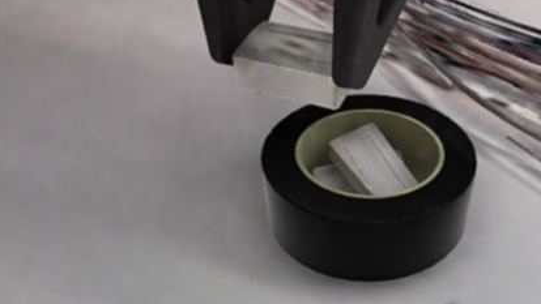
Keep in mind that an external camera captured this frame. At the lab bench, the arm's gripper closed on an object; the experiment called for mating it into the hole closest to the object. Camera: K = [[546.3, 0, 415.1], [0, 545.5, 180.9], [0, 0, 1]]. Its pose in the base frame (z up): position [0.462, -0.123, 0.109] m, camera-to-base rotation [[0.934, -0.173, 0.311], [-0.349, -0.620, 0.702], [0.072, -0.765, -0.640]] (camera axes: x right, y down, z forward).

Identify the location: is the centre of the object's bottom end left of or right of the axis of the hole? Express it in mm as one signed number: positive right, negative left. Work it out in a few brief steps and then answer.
Lower end at (298, 78), hole at (370, 148)
Gap along the axis ≈ 19.5 mm
Pushed straight in, it lands at (303, 142)
Its miss has a component of 67.5 px left
Scale that way ≈ 3.78 px/mm
Offset = 67.5 / 3.78 = 17.9 mm
Answer: -17.9
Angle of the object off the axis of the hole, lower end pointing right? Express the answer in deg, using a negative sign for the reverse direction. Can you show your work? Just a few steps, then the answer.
Lower end at (298, 78)
10 mm back along its center line: (294, 40)
If it were straight, that would be at (295, 40)
The difference has a component of 0.7 px left
At about 4.38 px/mm, that's 0.7 / 4.38 = 0.2 mm
Its top leans asin(0.2 / 10) = 1° that way, so its lower end points right
Answer: 1
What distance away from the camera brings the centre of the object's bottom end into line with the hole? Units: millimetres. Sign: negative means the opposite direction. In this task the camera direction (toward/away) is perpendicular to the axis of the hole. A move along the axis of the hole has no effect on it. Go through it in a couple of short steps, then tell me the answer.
Lower end at (298, 78), hole at (370, 148)
Gap along the axis ≈ 19.5 mm
Pushed straight in, it lands at (303, 142)
Its miss has a component of 7.1 px away from the camera
Scale that way ≈ 2.22 px/mm
Offset = 7.1 / 2.22 = 3.2 mm
Answer: -3.2
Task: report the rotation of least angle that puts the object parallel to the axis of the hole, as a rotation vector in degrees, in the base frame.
[0, 1, 0]
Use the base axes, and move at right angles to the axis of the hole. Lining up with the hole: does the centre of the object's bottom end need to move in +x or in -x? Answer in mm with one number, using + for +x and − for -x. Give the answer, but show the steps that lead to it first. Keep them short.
Move right ≈ 17.9 mm, along [0.97, -0.23, 0.00]
Move away from the camera ≈ -3.2 mm, along [0.23, 0.97, 0.00]
x: 17.9 × 0.97 + -3.2 × 0.23 = 16.6 mm
Answer: 16.6
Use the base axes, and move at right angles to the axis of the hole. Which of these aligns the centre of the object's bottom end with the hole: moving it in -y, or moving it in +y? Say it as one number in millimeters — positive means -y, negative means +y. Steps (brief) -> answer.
Move right ≈ 17.9 mm, along [0.97, -0.23, 0.00]
Move away from the camera ≈ -3.2 mm, along [0.23, 0.97, 0.00]
y: 17.9 × -0.23 + -3.2 × 0.97 = -7.2 mm
Answer: 7.2
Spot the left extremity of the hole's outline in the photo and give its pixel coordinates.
(299, 150)
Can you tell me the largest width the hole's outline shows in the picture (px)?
140
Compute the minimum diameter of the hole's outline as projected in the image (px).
83
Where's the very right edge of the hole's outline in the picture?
(439, 147)
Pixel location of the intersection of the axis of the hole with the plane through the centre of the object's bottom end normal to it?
(372, 85)
